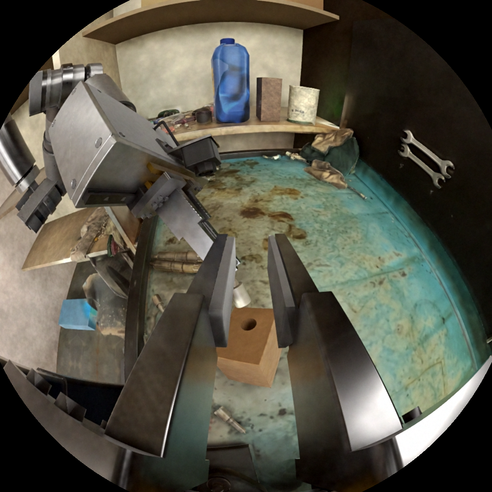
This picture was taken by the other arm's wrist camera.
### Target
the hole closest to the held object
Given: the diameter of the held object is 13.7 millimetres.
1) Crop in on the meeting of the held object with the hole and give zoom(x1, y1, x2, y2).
zoom(190, 250, 290, 350)
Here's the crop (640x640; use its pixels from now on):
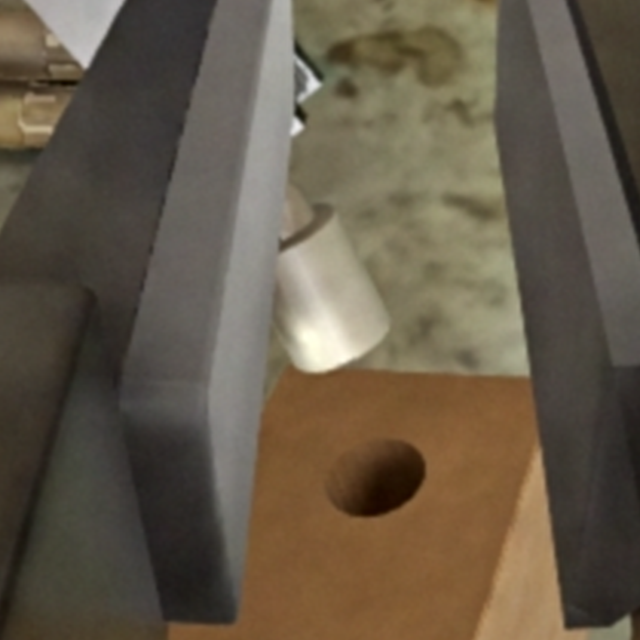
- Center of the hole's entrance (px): (375, 477)
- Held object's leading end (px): (343, 342)
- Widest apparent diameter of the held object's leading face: 107 px
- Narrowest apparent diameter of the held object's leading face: 42 px
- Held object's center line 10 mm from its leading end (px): (309, 277)
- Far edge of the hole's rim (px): (361, 443)
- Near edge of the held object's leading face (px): (350, 363)
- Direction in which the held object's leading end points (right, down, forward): [0.42, 0.90, 0.13]
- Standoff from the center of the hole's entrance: 25.2 mm
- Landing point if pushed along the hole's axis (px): (392, 465)
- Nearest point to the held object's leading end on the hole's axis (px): (324, 354)
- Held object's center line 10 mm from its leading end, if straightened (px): (321, 285)

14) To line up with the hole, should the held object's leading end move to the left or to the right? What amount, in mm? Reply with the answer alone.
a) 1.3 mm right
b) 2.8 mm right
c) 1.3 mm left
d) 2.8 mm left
d

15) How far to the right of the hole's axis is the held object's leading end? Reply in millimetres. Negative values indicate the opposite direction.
2.8

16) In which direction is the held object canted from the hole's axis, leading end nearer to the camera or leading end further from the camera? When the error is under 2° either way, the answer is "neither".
Nearer

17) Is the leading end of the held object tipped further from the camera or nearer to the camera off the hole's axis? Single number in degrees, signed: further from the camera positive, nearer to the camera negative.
-18

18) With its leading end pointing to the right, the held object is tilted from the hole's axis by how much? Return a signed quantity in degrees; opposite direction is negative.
6
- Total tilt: 18°
